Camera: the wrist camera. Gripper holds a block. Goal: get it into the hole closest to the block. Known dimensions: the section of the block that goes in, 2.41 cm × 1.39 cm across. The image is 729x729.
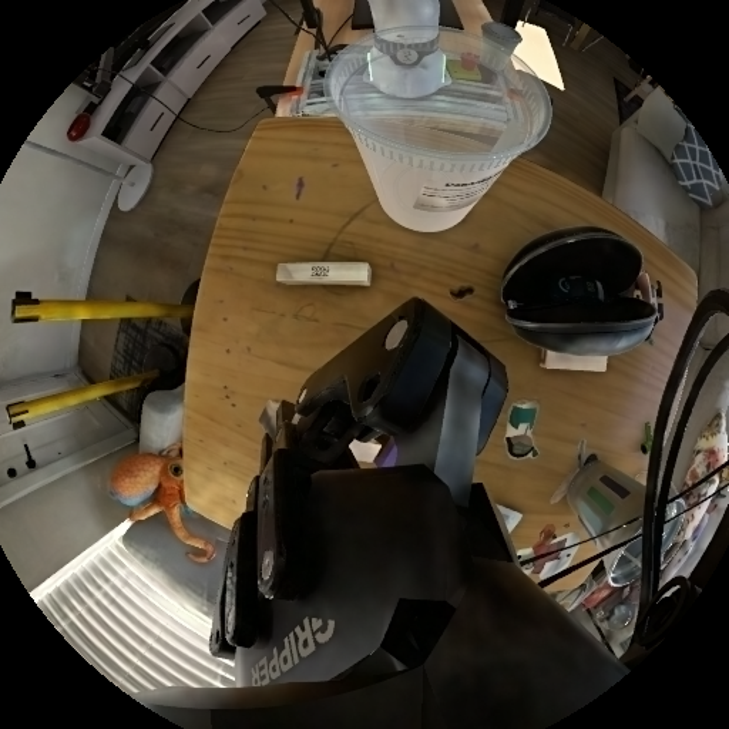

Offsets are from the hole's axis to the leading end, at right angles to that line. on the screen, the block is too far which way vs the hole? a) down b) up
a
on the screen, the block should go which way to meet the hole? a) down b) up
b
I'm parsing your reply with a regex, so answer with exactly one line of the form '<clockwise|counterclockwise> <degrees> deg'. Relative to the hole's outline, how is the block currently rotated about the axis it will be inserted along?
counterclockwise 6.6 deg
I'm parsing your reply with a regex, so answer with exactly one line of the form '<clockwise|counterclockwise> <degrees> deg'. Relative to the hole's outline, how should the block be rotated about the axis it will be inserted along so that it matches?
clockwise 6.6 deg
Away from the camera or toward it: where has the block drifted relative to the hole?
Toward it
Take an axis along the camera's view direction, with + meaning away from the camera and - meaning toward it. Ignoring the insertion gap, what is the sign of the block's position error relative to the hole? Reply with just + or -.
-
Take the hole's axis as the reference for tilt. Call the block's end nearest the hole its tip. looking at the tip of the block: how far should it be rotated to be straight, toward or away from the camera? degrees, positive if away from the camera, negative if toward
-14.0°
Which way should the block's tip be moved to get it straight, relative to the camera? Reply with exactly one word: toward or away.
toward
